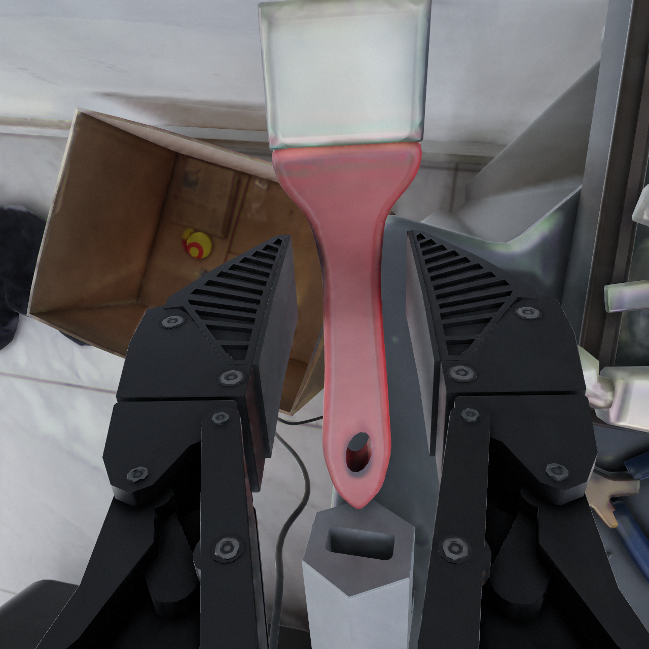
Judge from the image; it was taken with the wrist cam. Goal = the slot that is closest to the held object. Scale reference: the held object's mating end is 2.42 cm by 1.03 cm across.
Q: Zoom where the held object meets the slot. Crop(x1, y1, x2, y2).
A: crop(200, 220, 550, 570)
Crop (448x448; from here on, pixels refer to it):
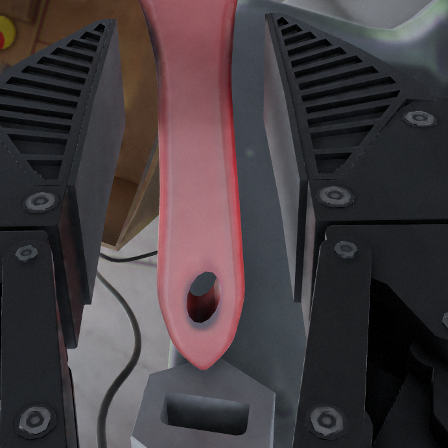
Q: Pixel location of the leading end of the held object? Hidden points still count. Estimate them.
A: (202,359)
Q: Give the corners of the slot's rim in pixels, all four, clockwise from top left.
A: (166,391), (250,403), (245,437), (157,423)
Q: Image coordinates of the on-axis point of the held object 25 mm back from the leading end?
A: (201,298)
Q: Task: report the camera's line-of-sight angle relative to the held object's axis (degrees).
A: 42
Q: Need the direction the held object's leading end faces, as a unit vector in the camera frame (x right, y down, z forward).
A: [0.05, 0.85, 0.52]
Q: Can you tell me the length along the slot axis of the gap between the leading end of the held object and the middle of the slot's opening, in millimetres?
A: 9.5
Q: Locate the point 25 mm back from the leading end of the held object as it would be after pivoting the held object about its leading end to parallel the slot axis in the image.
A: (200,298)
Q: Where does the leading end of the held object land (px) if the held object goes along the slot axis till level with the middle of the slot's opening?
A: (203,381)
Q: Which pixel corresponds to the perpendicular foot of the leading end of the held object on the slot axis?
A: (203,391)
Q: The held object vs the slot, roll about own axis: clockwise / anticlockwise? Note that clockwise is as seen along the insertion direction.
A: anticlockwise
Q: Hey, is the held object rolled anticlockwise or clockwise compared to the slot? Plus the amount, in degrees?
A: 11° anticlockwise
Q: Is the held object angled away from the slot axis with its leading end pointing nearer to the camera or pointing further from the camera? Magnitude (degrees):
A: 0°
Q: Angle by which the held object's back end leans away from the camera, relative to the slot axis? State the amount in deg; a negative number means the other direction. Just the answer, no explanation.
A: 0
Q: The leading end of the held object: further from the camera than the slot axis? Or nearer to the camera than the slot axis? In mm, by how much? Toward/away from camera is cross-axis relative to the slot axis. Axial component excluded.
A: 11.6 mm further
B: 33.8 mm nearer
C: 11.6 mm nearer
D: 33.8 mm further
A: A
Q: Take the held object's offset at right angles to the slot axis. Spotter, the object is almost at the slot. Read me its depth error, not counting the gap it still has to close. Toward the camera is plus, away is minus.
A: -11.6 mm
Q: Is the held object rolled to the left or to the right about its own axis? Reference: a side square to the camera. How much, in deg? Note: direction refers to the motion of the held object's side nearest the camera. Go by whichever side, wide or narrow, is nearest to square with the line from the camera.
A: 0°
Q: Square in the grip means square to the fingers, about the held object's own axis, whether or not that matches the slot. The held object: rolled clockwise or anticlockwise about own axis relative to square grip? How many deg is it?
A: 1° anticlockwise
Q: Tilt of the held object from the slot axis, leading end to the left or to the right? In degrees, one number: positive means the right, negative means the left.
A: 0
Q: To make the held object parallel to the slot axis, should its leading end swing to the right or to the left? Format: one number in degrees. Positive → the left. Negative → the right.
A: 0
